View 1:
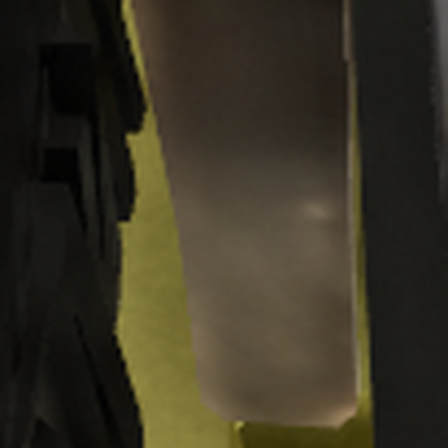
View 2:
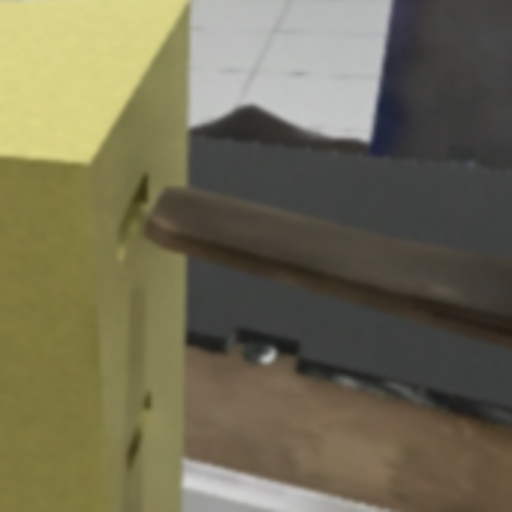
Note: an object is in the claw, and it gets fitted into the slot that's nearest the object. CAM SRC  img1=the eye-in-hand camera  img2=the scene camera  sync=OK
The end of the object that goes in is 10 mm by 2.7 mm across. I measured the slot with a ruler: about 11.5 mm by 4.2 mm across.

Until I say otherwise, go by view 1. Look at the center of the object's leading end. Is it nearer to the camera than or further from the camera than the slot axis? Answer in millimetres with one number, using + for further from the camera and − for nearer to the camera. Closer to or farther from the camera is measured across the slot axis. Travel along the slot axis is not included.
1.0
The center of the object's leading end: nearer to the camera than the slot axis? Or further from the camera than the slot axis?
further
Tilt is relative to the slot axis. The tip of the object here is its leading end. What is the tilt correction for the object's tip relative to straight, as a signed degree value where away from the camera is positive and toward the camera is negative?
+6°
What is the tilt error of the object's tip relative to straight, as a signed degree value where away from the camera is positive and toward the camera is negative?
-6°
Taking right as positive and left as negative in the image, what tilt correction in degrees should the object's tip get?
4°
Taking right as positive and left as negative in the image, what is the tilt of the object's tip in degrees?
-4°
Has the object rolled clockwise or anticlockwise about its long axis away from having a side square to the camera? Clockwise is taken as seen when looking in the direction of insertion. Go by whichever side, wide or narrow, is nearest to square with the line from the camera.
clockwise
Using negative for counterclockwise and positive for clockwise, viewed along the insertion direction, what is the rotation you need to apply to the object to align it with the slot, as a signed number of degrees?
-7°
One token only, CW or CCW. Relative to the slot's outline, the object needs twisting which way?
CCW
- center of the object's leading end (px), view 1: (281, 409)
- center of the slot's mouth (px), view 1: (317, 424)
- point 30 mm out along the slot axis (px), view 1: (274, 224)
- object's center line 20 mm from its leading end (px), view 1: (266, 243)
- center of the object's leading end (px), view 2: (154, 210)
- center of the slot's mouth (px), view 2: (133, 215)
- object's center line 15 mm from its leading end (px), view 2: (316, 249)
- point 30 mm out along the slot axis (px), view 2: (505, 258)
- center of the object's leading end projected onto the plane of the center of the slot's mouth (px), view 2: (139, 209)
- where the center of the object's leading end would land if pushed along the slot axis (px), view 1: (283, 417)
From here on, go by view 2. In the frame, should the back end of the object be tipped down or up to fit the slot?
up
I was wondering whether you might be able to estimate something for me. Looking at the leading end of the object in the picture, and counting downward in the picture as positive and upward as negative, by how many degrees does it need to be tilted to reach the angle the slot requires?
+7°
